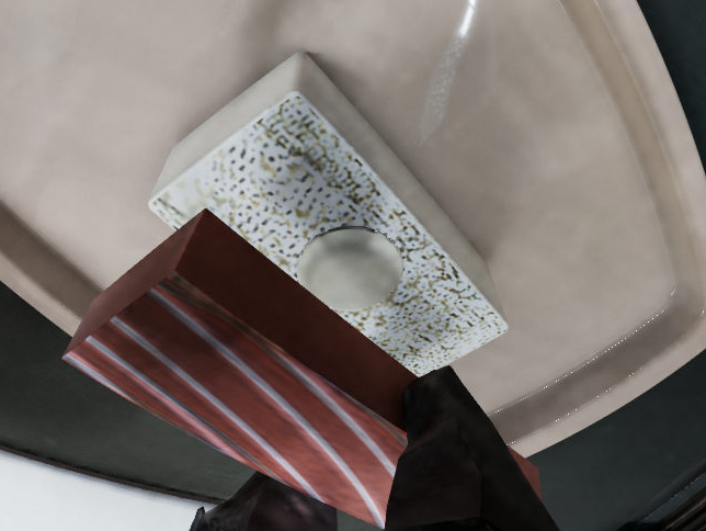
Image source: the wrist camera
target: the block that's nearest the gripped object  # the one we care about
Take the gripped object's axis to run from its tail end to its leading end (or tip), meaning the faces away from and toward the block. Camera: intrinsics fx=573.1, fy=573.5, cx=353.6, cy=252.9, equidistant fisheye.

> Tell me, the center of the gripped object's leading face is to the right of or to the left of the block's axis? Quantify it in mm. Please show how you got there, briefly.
Leading end at [353, 405], block at [346, 278]
Gap along the axis ≈ 32.2 mm
Pushed straight on, it lands at [346, 268]
Its miss has a component of 0.2 px to the left
Scale that way ≈ 5.22 px/mm
Offset = 0.2 / 5.22 = 0.0 mm
Final answer: 0.0 mm

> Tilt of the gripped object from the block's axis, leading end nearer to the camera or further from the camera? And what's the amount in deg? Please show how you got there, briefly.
If it were straight, the gripped object would be seen about 53° from end-on
It's seen about 58° from end-on
Its tail end leans 58 - 53 = 5° further from the camera, so its leading end points nearer to the camera
Final answer: 5 degrees nearer

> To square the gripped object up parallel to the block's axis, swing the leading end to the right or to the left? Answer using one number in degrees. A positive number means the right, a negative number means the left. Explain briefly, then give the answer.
Leading end at [353, 405]
10 mm back along its center line: [350, 465]
If it were straight, that would be at [356, 462]
The difference has a component of 6.4 px to the left
At about 7.2 px/mm, that's 6.4 / 7.2 = 0.9 mm
Its tail end leans asin(0.9 / 10) = 5° that way, so its leading end points to the right
Final answer: -5

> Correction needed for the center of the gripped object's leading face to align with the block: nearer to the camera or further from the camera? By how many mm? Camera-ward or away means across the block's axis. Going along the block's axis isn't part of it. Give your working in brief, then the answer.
Leading end at [353, 405], block at [346, 278]
Gap along the axis ≈ 32.2 mm
Pushed straight on, it lands at [346, 268]
Its miss has a component of 9.5 px nearer to the camera
Scale that way ≈ 4.0 px/mm
Offset = 9.5 / 4.0 = 2.4 mm
Final answer: 2.4 mm further

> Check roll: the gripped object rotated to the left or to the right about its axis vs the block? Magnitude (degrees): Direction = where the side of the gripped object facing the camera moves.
3 degrees left

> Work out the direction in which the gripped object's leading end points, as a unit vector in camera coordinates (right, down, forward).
[0.04, -0.68, 0.73]

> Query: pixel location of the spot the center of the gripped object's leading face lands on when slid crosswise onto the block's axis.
[354, 414]

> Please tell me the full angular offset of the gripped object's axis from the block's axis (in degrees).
7

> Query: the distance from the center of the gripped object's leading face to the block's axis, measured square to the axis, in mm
2.4
